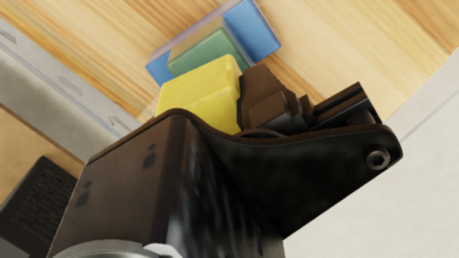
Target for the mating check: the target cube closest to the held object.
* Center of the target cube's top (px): (214, 75)
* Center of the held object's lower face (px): (213, 101)
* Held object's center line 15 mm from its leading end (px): (213, 120)
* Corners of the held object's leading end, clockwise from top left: (159, 84), (231, 51), (265, 117), (196, 146)
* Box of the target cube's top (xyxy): [164, 26, 262, 120]
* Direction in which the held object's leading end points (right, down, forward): [-0.02, -0.50, 0.87]
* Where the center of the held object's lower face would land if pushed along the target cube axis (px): (213, 80)
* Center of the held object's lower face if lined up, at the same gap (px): (213, 95)
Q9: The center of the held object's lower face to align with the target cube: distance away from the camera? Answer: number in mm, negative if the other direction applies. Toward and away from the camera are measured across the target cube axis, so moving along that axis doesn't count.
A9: -2.3
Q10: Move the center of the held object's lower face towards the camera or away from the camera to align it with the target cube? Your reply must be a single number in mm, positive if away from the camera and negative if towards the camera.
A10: -2.3
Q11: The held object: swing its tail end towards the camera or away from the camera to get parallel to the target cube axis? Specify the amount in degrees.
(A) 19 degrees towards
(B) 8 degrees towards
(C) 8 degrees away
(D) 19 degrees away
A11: B
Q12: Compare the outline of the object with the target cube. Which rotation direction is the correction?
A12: Counterclockwise
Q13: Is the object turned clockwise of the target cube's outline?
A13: Yes.
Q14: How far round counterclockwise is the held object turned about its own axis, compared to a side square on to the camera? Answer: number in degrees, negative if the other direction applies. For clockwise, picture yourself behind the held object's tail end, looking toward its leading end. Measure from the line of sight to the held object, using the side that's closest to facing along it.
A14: 28
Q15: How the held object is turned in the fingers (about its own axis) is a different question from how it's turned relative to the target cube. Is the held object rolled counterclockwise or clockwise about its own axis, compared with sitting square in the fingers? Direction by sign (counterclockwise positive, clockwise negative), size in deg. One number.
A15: -7
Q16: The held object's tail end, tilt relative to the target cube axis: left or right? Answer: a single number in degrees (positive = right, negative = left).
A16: 0
